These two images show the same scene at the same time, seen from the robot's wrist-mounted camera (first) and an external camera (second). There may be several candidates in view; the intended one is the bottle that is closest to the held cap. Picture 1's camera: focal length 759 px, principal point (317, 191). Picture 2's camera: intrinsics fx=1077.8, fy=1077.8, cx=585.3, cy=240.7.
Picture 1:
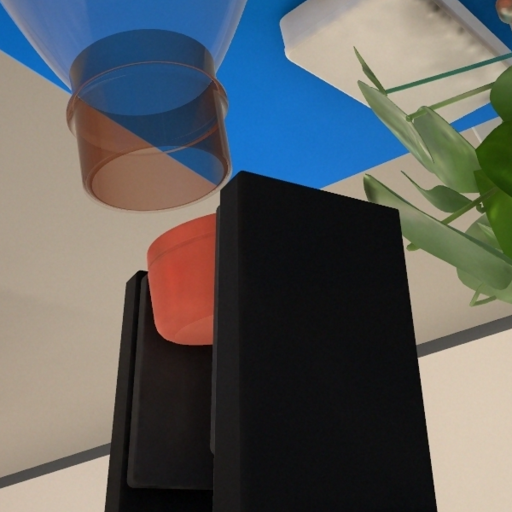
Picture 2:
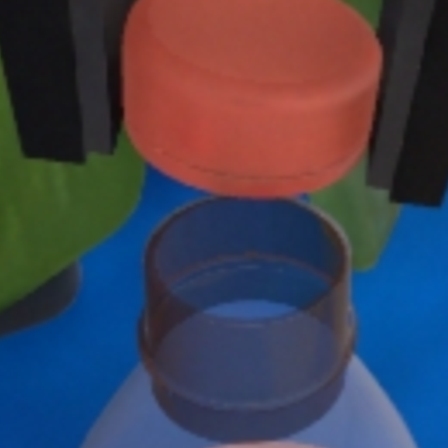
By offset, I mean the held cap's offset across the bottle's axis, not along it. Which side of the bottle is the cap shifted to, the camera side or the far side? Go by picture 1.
The far side, 4 mm.
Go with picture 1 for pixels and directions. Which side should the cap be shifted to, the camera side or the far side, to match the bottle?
The camera side, 4 mm.
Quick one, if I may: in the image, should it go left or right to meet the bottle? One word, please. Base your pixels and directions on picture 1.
left
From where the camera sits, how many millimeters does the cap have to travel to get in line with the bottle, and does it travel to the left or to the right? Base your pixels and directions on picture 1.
11 mm, to the left
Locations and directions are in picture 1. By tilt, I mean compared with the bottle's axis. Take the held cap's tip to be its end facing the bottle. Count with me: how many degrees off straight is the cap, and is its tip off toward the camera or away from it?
4 degrees, toward the camera.
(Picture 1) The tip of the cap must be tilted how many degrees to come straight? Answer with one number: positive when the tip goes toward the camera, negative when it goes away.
-4°
